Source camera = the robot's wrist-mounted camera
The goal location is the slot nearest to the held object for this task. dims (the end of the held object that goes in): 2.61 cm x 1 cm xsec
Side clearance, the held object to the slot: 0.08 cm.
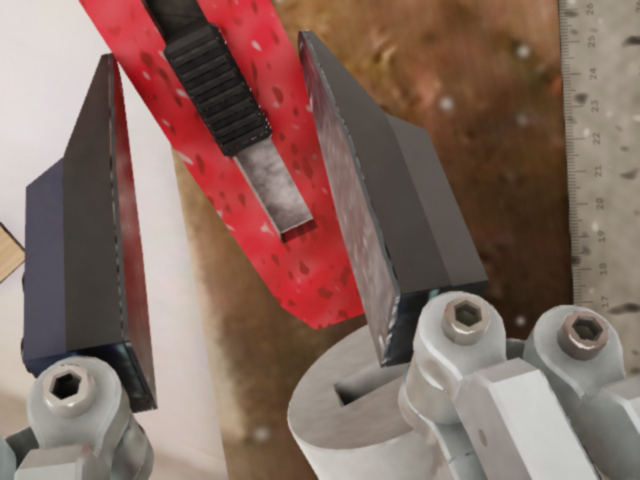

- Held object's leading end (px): (354, 302)
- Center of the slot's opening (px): (387, 369)
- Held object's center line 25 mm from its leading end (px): (313, 226)
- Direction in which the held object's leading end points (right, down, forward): [0.38, 0.70, 0.60]
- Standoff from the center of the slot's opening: 20.0 mm
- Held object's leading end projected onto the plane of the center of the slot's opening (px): (388, 369)
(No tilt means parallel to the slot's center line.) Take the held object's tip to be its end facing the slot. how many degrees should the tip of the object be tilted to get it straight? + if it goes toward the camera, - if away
+18°
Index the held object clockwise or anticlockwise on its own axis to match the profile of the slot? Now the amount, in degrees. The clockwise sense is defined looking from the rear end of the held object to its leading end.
5° anticlockwise
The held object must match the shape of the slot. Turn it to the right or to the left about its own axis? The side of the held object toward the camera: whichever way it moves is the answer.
Right
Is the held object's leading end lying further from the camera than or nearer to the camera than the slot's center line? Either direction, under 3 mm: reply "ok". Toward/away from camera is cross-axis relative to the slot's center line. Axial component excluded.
ok
